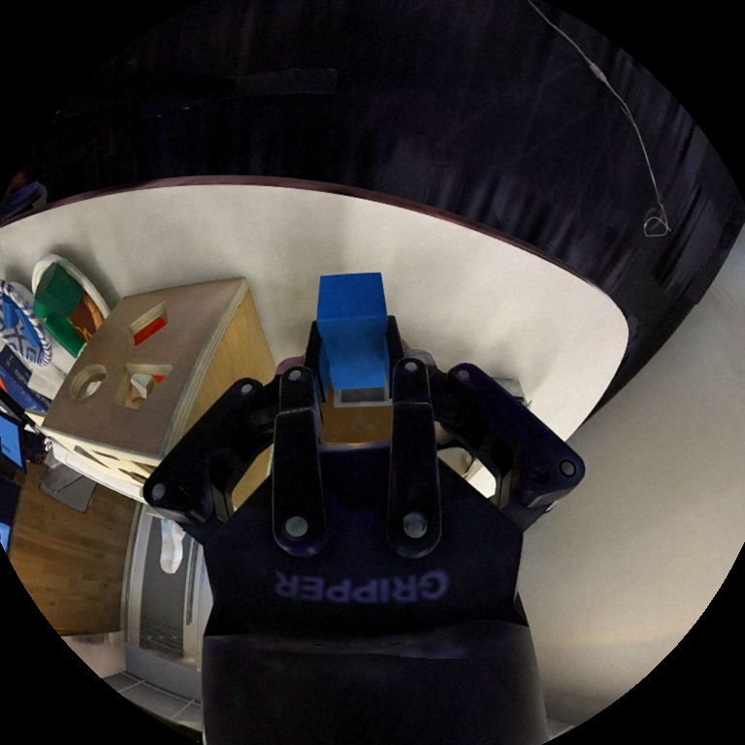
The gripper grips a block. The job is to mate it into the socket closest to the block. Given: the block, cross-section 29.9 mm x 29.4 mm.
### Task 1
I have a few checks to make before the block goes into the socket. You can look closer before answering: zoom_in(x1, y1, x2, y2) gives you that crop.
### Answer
zoom_in(300, 270, 470, 440)
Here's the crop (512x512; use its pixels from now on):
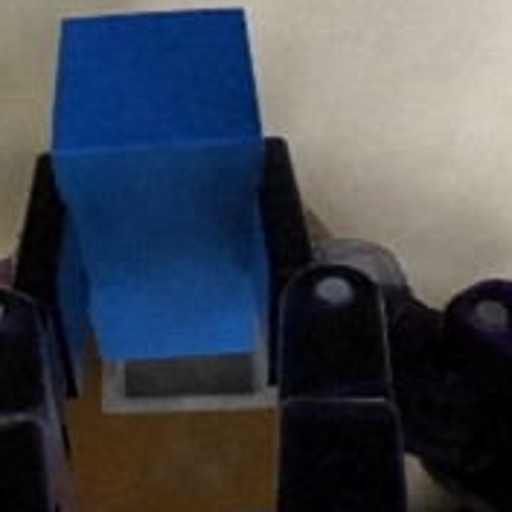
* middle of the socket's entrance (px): (186, 330)
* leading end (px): (173, 292)
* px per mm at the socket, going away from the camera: 4.0
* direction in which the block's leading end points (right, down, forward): [0.01, 0.53, 0.85]
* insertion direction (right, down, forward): [-0.01, 0.47, 0.88]
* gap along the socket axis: 1.8 cm
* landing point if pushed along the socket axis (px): (176, 332)
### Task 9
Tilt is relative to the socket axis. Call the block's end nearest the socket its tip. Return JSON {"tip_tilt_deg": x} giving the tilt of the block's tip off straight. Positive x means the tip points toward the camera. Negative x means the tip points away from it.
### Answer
{"tip_tilt_deg": 4}
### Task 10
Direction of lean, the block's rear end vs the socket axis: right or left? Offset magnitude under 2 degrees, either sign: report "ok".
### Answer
ok
